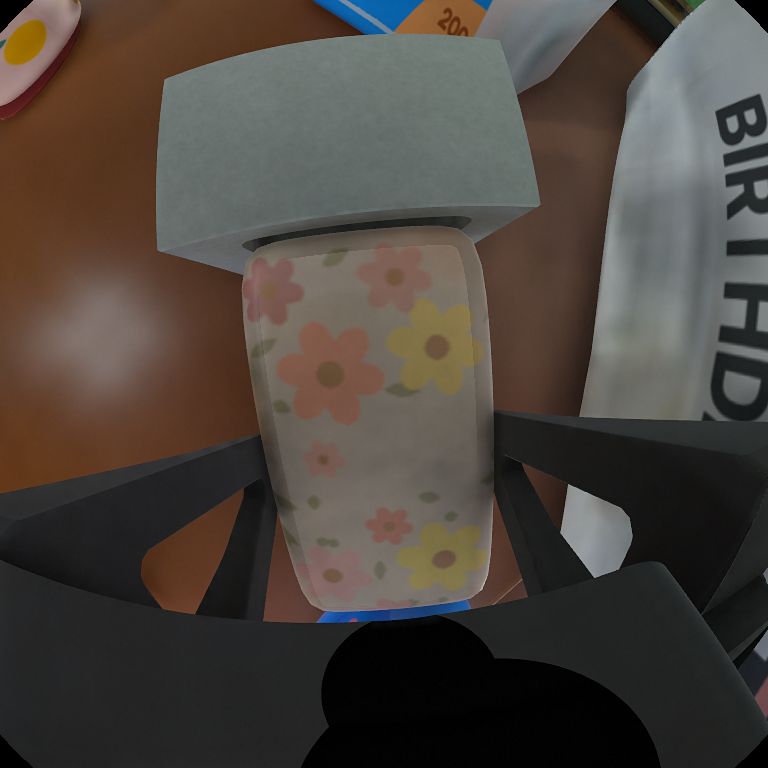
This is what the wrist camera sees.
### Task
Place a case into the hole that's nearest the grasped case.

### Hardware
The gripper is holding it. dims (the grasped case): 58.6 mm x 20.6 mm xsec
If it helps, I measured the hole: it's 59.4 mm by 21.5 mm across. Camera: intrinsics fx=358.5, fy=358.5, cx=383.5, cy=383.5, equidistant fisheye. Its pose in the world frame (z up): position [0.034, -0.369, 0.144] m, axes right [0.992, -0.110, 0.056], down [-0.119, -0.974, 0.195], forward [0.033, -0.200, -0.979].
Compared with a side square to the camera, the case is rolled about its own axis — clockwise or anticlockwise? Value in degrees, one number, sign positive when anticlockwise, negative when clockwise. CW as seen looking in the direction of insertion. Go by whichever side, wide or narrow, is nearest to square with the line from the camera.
+2

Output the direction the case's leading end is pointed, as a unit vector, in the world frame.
[0.01, 1.00, -0.01]

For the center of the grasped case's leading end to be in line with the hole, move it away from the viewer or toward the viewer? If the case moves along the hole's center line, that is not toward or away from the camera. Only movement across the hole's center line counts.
Away

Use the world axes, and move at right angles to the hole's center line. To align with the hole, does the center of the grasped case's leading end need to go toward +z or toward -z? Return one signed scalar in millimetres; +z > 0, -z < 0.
-6.0

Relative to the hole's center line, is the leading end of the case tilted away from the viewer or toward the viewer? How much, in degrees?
1° away

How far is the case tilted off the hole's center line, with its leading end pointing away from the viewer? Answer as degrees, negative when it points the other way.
+1

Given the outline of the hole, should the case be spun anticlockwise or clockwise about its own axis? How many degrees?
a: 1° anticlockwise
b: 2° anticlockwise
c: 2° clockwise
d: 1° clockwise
c

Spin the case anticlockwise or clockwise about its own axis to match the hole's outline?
Clockwise

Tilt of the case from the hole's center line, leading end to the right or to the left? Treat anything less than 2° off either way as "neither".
neither

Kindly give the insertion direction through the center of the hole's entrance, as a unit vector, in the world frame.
[0.00, 1.00, 0.00]

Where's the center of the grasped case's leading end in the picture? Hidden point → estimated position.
(356, 234)

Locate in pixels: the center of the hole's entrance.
(357, 233)

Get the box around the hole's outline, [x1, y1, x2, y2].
[234, 215, 478, 255]

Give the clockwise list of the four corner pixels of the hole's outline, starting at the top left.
(234, 243), (478, 215), (456, 233), (259, 255)

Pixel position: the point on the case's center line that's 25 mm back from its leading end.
(366, 333)

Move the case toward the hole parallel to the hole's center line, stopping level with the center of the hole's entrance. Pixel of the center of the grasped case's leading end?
(355, 227)
